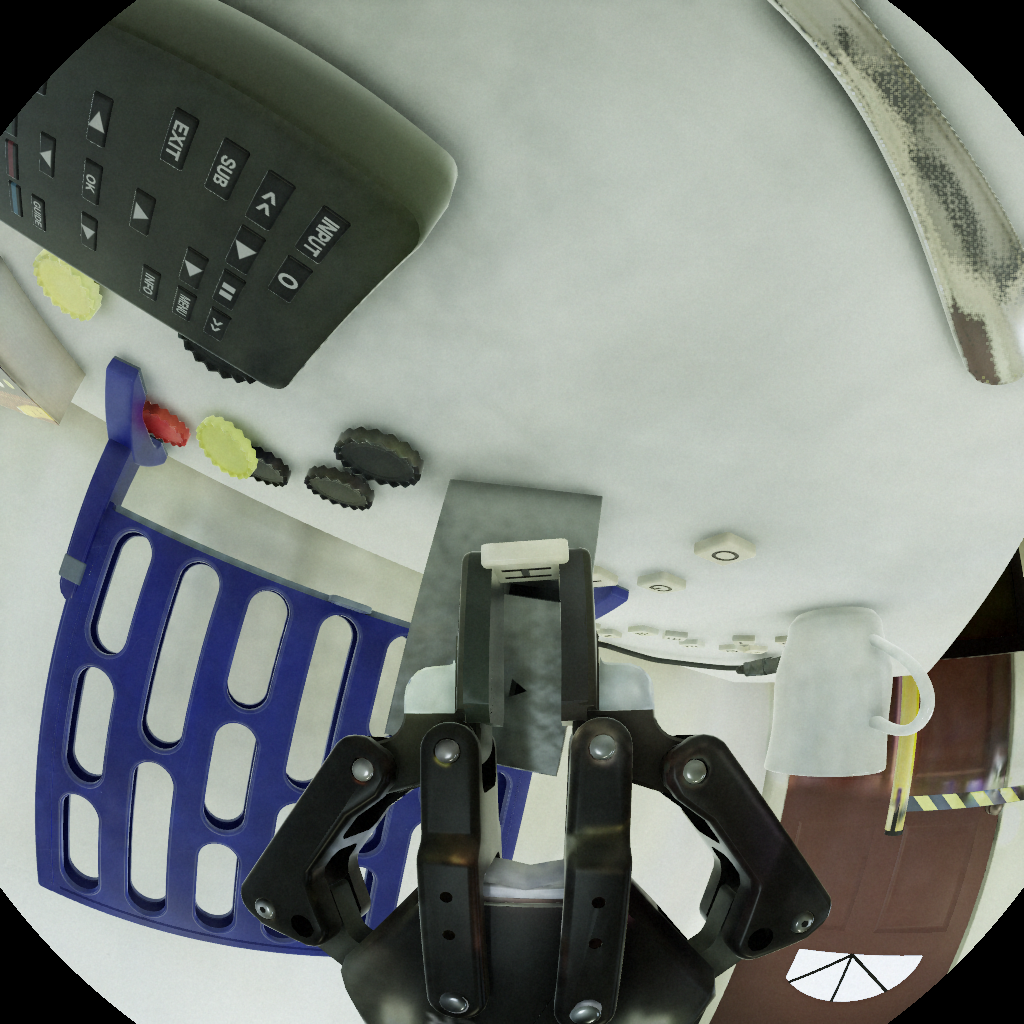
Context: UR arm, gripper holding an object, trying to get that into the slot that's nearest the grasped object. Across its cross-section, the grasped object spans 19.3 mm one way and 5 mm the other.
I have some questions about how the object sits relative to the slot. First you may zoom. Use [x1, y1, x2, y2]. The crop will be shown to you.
[470, 500, 620, 650]
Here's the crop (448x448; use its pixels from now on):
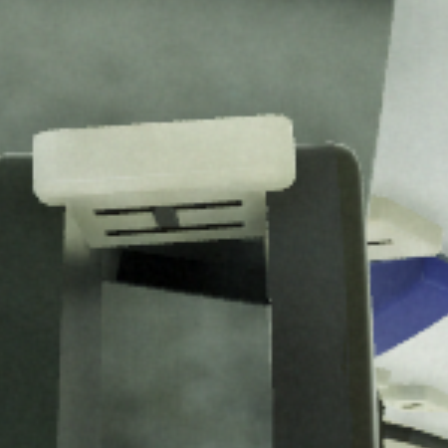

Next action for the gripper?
Tilt the object's tail end 4° away from the camera, pivoting on its leading end. Twist it 13° clockwise, as seen from its tail end. Move the object 3 mm away from the camera. Then slide it straight in.

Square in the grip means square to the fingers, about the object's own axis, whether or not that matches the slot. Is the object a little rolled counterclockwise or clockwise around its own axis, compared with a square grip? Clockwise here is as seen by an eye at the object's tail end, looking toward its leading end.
Counterclockwise

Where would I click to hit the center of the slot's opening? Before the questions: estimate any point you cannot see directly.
(195, 263)

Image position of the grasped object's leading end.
(177, 217)

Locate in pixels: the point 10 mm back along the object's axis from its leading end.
(169, 187)

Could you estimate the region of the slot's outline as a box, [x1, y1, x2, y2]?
[94, 220, 297, 306]

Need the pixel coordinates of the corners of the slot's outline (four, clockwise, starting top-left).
(107, 220), (297, 248), (287, 306), (94, 276)

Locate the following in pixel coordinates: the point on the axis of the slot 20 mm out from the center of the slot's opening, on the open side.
(176, 206)

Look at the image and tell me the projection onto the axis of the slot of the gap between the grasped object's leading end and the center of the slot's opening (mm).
27 mm

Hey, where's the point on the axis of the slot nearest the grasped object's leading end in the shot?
(167, 183)

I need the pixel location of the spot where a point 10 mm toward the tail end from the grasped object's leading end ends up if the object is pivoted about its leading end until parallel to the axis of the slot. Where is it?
(164, 179)

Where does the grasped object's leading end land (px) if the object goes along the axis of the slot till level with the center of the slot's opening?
(203, 290)

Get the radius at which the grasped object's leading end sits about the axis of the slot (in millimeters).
3 mm
